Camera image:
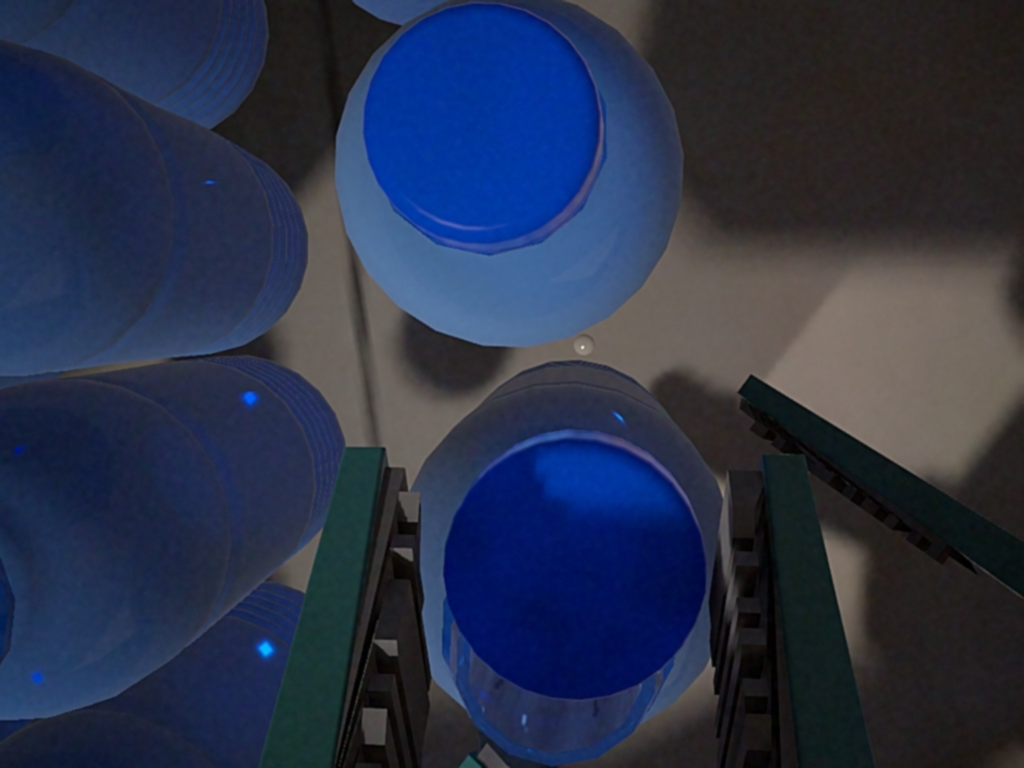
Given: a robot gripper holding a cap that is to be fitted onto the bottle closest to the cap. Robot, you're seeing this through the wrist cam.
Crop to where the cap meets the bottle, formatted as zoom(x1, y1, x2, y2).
zoom(220, 138, 850, 768)
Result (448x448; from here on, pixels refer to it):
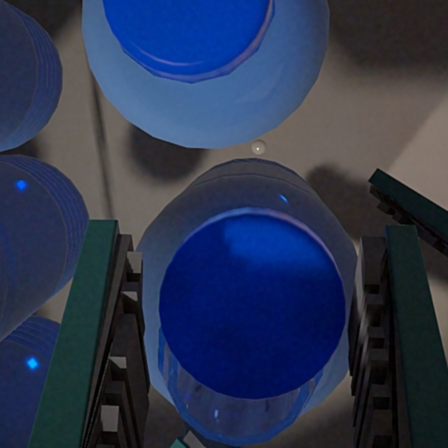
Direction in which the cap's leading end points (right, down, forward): [0.06, 0.01, 1.00]
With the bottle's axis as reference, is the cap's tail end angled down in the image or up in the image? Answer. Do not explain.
Up
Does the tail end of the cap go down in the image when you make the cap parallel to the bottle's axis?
Yes
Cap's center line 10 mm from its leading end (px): (252, 304)
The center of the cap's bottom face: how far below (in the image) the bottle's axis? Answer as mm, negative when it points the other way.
-14.1
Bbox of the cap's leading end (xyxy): [164, 207, 342, 385]
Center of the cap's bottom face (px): (252, 296)
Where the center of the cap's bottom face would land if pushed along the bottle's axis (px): (252, 292)
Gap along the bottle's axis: 2.8 mm
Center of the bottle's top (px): (238, 375)
